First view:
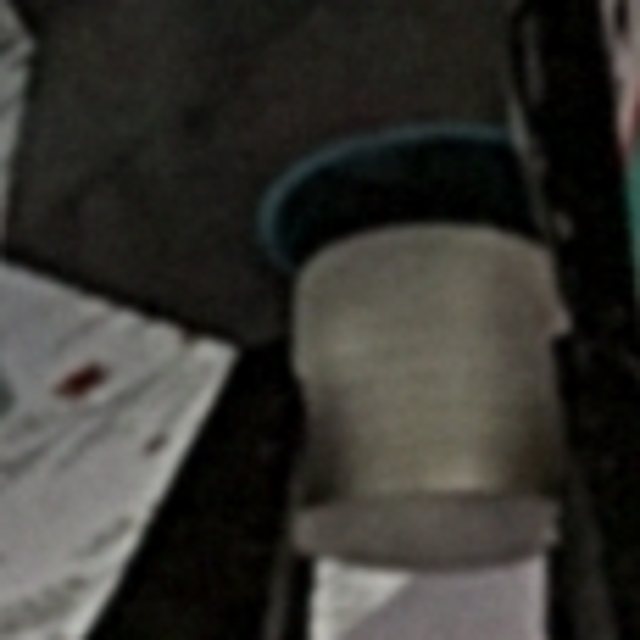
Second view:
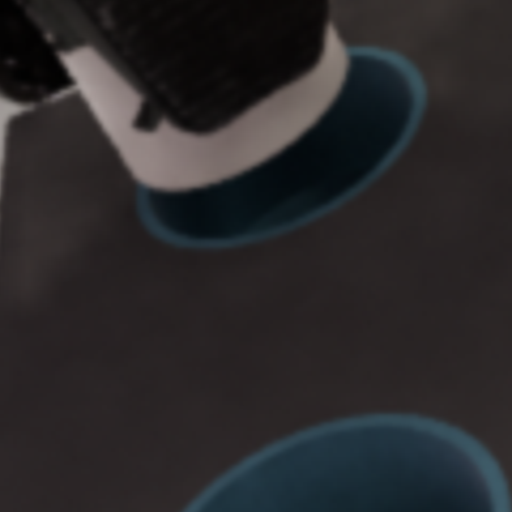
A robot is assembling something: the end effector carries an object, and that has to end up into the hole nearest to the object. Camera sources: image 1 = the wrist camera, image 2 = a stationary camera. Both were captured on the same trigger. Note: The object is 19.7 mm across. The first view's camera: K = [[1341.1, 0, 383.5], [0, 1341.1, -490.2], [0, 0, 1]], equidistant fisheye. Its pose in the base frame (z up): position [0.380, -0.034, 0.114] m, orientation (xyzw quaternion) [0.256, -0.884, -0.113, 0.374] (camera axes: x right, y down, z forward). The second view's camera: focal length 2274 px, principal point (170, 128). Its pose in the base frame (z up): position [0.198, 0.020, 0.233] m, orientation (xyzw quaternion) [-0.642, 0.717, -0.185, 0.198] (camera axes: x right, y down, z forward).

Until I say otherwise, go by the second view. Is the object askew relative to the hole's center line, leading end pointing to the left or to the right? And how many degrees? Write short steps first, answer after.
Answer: Leading end at (238, 110)
10 mm back along its center line: (179, 12)
If it were straight, that would be at (186, 11)
The difference has a component of 6.3 px to the left
At about 12.74 px/mm, that's 6.3 / 12.74 = 0.5 mm
Its back end leans asin(0.5 / 10) = 3° that way, so its leading end points to the right
So: 3 deg right
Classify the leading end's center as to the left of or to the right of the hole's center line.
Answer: Left
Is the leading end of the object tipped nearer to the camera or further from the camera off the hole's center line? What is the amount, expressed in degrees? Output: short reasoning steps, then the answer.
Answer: Leading end at (238, 110)
10 mm back along its center line: (179, 12)
If it were straight, that would be at (186, 11)
The difference has a component of 2.3 px further from the camera
At about 5.6 px/mm, that's 2.3 / 5.6 = 0.4 mm
Its back end leans asin(0.4 / 10) = 2° that way, so its leading end points nearer to the camera
So: 2 deg nearer
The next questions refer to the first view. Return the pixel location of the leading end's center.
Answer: (431, 288)
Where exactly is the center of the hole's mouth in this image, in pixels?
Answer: (429, 224)
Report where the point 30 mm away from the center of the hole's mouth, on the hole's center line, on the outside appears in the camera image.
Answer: (464, 589)
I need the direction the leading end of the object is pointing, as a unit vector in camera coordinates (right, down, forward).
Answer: [0.01, -0.47, 0.88]
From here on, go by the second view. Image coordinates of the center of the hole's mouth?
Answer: (278, 143)
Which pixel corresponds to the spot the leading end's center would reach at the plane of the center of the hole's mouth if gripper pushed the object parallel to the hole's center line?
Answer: (262, 156)
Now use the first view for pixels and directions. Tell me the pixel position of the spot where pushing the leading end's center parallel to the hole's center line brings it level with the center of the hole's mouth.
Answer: (426, 236)
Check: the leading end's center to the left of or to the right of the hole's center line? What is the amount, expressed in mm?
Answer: 0.3 mm left
